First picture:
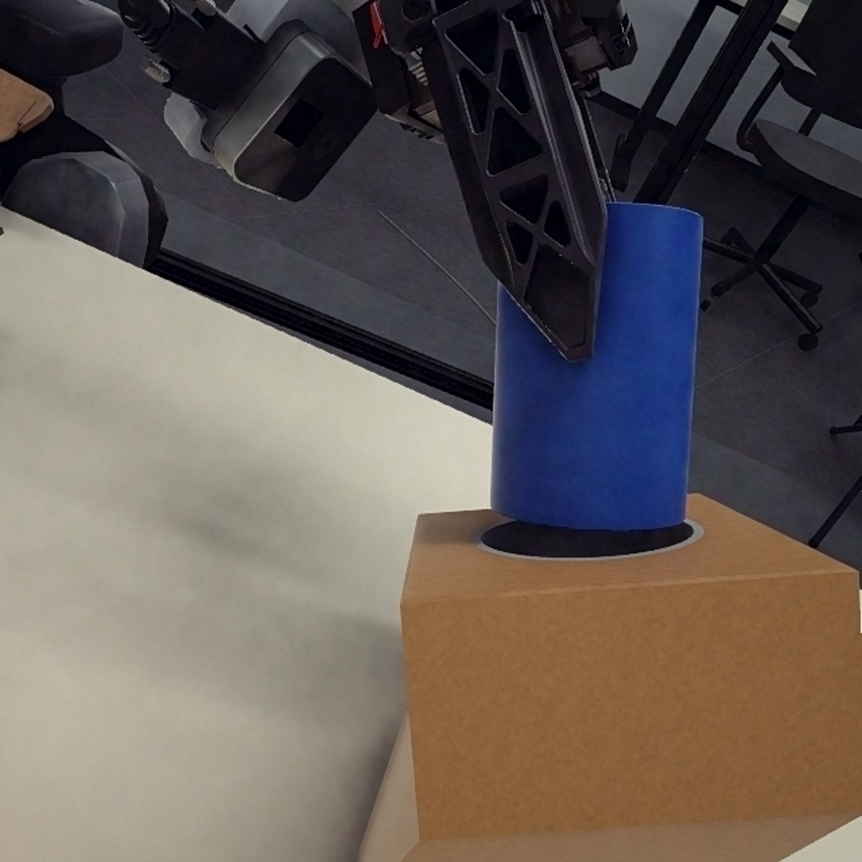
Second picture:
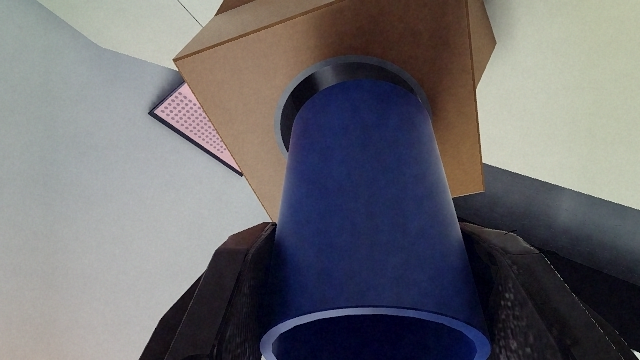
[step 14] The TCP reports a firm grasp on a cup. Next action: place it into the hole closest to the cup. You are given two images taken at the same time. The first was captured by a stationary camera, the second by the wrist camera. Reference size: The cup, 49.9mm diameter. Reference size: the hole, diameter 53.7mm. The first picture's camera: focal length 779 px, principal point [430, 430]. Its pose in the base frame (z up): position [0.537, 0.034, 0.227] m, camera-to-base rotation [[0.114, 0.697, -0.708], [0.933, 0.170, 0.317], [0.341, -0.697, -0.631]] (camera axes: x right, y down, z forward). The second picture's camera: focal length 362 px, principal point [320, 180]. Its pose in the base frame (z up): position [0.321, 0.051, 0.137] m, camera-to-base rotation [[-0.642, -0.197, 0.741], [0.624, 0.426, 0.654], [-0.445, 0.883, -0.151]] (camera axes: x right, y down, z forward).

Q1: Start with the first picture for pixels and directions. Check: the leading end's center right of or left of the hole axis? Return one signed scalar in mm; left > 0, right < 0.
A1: -0.6

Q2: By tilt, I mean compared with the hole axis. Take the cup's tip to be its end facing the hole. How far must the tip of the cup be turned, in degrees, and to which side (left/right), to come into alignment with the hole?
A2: 6 degrees, right

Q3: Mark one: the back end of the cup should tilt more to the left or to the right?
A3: left

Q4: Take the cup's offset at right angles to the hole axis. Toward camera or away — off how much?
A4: 3.1 mm away from the camera.

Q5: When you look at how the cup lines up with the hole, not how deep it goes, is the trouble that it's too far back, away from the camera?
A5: Yes
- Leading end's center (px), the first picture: [585, 510]
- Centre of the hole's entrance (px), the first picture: [584, 532]
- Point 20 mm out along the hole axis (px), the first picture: [579, 455]
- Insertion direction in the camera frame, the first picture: [0.08, 0.99, 0.08]
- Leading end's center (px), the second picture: [360, 140]
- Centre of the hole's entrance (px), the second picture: [351, 132]
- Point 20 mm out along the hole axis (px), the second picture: [351, 164]
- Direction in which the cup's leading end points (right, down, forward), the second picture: [0.04, -0.72, 0.69]
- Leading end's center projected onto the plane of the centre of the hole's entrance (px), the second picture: [360, 132]
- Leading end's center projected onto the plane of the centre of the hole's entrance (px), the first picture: [586, 529]

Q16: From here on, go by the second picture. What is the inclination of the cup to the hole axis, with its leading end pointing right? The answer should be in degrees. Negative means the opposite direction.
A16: -1
